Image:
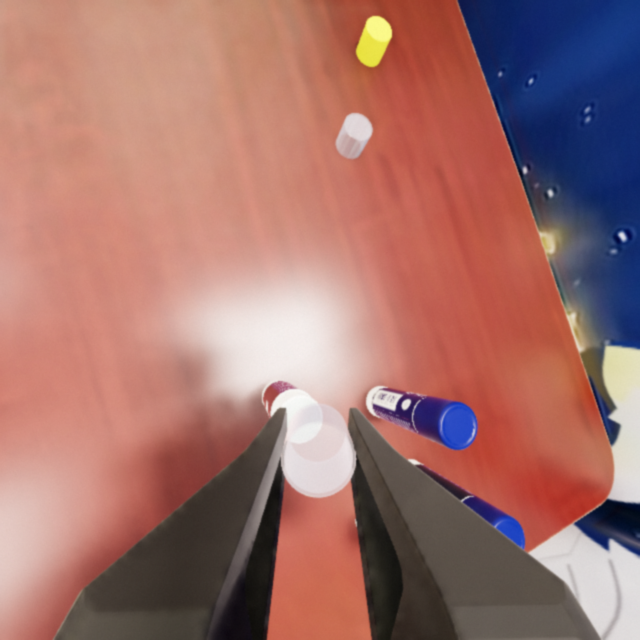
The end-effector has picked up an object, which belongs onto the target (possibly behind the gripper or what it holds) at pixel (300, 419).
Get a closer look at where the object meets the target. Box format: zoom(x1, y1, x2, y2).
zoom(220, 350, 360, 490)
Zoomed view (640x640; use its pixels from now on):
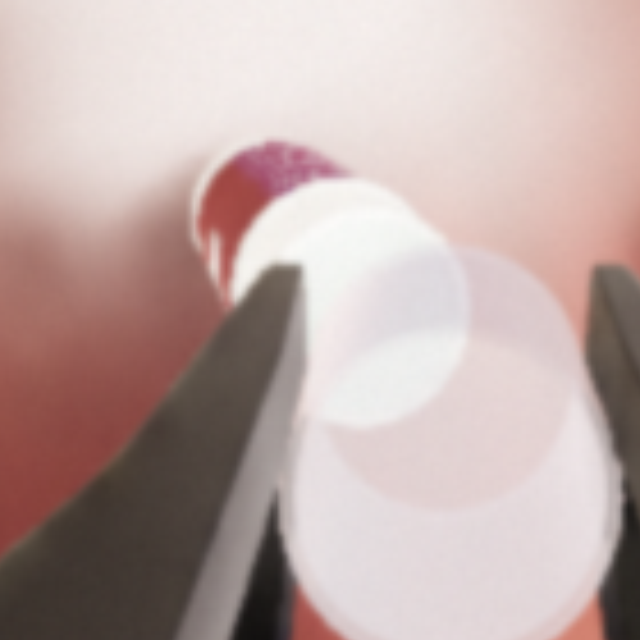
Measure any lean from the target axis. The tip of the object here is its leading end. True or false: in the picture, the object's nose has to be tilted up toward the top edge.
False
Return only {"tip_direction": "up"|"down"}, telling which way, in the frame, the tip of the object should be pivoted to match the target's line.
{"tip_direction": "down"}
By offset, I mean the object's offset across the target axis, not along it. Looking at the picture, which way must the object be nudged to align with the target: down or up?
Up
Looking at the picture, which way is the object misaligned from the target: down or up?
Down
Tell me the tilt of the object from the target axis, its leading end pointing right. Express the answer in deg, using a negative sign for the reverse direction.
13.0
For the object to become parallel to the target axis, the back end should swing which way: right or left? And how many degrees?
right, 13.0°
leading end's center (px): (445, 382)
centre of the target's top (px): (368, 316)
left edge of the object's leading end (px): (306, 379)
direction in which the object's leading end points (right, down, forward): [-0.03, 0.02, 1.00]
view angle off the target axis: 15.8°
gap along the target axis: 20 mm
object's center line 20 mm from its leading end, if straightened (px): (509, 446)
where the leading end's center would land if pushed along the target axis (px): (397, 334)
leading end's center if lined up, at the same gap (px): (411, 361)
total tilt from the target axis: 14.3°
